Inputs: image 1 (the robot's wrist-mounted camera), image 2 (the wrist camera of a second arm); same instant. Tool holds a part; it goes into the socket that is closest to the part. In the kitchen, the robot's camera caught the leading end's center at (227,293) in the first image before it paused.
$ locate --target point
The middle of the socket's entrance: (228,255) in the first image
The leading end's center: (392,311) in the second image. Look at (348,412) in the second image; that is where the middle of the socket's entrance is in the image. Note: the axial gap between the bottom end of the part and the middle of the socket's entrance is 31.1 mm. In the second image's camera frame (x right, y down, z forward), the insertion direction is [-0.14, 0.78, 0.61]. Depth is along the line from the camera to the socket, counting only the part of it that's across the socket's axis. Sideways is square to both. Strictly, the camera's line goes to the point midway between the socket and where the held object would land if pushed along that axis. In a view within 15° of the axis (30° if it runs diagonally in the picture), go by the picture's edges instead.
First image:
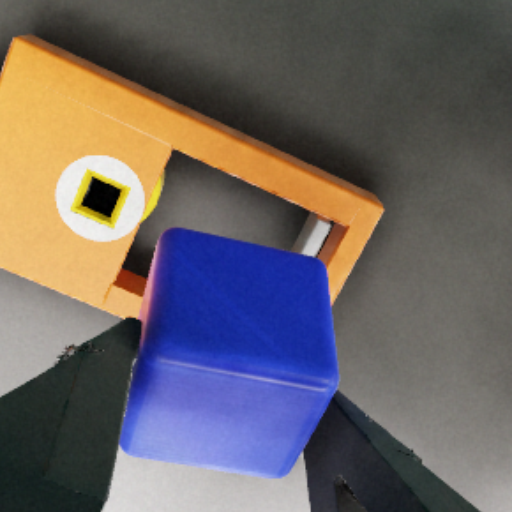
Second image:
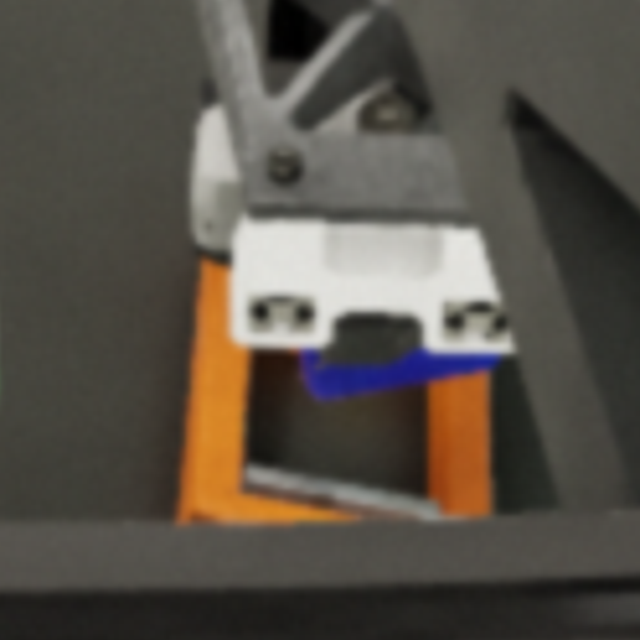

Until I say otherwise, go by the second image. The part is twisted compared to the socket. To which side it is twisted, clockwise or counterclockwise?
Counterclockwise

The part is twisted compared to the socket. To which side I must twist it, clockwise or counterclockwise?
Clockwise

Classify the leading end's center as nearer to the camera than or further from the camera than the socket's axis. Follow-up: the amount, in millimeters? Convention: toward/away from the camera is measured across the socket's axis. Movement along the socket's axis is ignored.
0 mm

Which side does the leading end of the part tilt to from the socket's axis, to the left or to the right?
right

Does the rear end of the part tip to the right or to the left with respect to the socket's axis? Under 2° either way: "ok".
left

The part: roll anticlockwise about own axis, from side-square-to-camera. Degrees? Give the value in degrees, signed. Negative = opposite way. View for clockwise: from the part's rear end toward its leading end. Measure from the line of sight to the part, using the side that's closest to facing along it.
3

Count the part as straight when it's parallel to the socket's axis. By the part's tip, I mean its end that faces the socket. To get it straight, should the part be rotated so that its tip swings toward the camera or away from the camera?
Toward the camera

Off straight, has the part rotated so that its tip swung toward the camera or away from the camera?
Away from the camera

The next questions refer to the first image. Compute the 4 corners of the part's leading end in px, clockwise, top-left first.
(166,220), (326,254), (279,355), (137,328)

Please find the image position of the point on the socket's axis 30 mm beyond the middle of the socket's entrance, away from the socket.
(228,293)

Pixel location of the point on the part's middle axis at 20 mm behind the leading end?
(225,352)

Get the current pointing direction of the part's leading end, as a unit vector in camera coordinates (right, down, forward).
[0.01, -0.67, 0.74]

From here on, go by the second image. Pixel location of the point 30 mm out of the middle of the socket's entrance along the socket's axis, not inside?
(390,316)

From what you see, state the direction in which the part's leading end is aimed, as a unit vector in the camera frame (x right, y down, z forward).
[0.24, 0.71, 0.66]

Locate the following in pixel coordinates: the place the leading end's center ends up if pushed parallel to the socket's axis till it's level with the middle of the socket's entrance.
(350,411)

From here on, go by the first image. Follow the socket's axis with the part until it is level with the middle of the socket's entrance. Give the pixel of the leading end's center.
(228,254)
